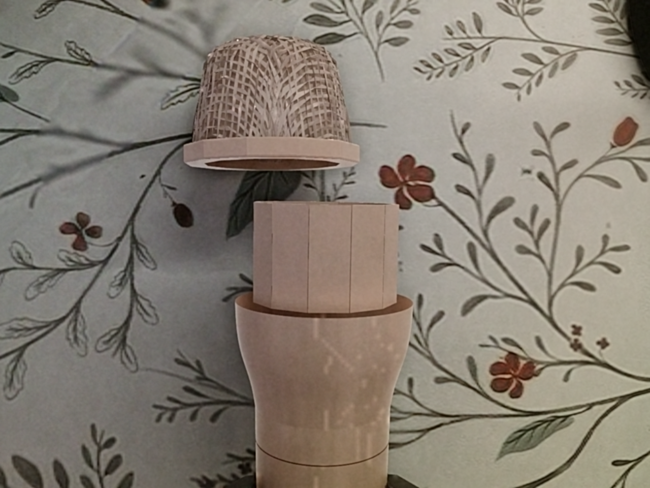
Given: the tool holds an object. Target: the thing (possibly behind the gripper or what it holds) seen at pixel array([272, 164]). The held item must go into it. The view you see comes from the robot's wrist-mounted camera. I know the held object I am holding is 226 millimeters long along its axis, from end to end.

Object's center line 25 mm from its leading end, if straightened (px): [326, 300]
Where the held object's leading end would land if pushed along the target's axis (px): [325, 156]
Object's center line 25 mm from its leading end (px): [324, 300]

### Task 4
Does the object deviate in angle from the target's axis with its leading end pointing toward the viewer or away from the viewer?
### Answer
Toward

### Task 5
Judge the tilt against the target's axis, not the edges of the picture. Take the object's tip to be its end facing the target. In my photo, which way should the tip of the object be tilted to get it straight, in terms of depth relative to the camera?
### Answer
Away from the camera
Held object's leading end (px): [325, 202]
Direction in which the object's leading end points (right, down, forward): [0.02, -1.00, -0.09]

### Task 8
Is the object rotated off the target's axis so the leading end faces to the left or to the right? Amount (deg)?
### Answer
Right, 1°

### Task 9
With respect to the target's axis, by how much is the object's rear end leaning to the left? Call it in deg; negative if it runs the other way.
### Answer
+1
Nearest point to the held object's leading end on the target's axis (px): [273, 204]

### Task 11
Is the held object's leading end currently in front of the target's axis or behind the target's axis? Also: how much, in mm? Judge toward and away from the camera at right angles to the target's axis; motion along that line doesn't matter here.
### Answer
Unclear from this view: somewhere between 37.0 mm in front and 23.0 mm in front. A closer look or another angle would help.
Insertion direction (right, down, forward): [-0.01, -1.00, -0.05]
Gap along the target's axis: 11.7 mm
